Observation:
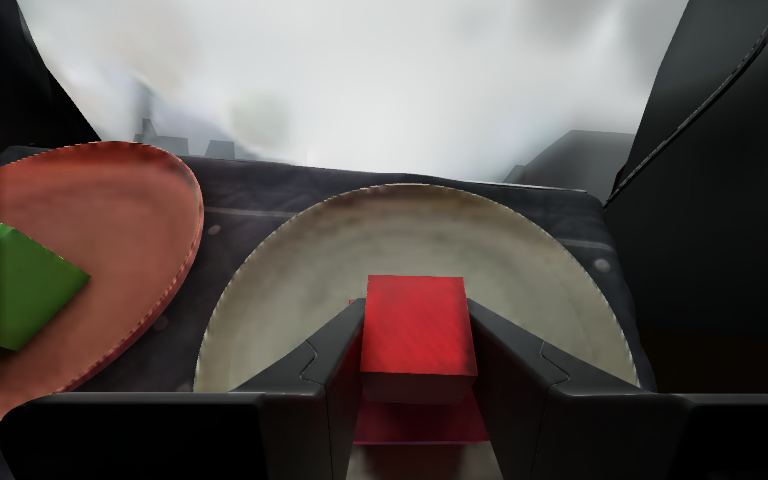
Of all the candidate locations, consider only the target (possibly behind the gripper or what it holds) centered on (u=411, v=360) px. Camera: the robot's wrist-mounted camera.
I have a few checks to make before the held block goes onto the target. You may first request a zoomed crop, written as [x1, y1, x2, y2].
[270, 200, 550, 480]
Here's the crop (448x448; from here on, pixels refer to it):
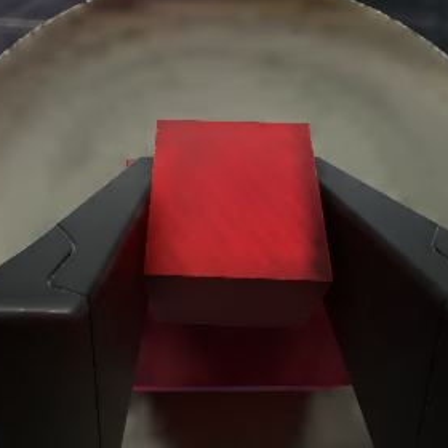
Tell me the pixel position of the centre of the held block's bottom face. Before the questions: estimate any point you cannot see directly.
[226, 253]
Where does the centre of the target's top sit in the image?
[227, 256]
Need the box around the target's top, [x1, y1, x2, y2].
[110, 153, 357, 387]
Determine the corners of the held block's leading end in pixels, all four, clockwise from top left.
[163, 189], [287, 193], [301, 330], [153, 324]
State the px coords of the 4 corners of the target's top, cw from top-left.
[125, 156], [318, 153], [357, 386], [110, 387]
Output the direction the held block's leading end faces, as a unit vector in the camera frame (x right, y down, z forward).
[0.01, 0.66, 0.75]
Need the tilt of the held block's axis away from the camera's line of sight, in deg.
21 degrees
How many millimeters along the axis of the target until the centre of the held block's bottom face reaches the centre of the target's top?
Can't tell exactly from nearly end-on: about 1 to 15 mm. A side view would settle it.
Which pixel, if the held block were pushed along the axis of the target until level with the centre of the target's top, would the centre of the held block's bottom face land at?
[225, 258]
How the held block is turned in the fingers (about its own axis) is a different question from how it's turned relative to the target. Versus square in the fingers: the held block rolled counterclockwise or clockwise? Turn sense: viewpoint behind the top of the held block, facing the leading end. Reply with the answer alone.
clockwise
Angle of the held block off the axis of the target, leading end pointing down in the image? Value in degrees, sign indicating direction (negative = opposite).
+7
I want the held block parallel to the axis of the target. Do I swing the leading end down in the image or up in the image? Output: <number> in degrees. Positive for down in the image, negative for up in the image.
-7
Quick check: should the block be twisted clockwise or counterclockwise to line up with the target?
counterclockwise
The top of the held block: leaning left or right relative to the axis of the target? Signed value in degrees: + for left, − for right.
-1
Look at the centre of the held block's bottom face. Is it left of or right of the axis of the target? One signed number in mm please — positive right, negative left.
-0.4
